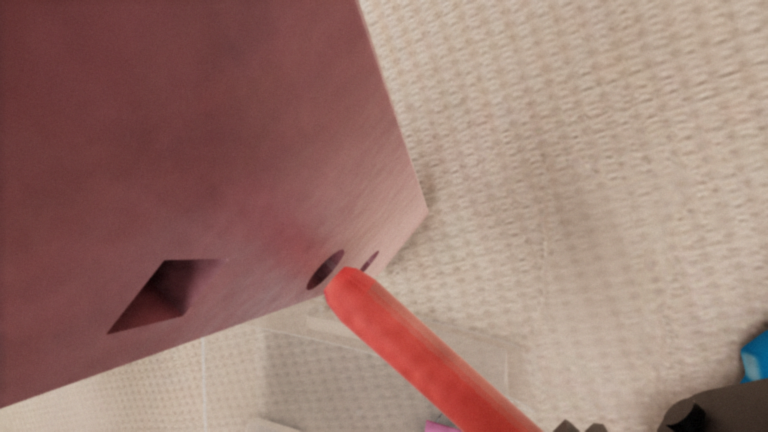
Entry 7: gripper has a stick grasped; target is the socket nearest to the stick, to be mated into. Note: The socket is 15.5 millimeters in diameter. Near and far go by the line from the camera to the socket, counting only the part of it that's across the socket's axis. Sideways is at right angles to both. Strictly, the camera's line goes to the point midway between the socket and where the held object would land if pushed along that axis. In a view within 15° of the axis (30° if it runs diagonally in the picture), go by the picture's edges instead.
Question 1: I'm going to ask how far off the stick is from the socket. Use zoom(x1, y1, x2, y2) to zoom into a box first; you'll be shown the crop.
zoom(250, 180, 470, 400)
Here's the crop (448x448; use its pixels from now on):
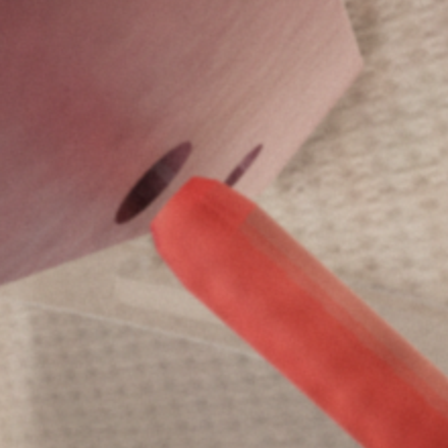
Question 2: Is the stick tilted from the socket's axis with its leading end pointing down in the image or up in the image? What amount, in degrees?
up, 1°
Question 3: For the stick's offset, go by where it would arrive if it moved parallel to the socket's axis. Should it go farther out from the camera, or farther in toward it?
Farther out from the camera, 3.5 mm.
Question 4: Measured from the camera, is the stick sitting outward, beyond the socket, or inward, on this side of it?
Inward
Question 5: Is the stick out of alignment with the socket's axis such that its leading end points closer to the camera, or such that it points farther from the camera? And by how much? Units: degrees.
closer, 7°
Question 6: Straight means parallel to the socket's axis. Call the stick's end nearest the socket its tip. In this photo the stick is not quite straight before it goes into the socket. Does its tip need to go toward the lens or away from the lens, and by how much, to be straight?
Away from the lens, 7°
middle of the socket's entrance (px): (155, 182)
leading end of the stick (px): (172, 200)
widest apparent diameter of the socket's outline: 111 px
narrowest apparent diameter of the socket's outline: 25 px
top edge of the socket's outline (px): (191, 142)
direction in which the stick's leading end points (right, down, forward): [-0.74, -0.66, 0.10]
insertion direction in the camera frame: [-0.76, -0.62, 0.21]
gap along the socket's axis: 4.4 mm
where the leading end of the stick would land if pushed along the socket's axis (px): (149, 179)
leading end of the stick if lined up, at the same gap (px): (176, 202)
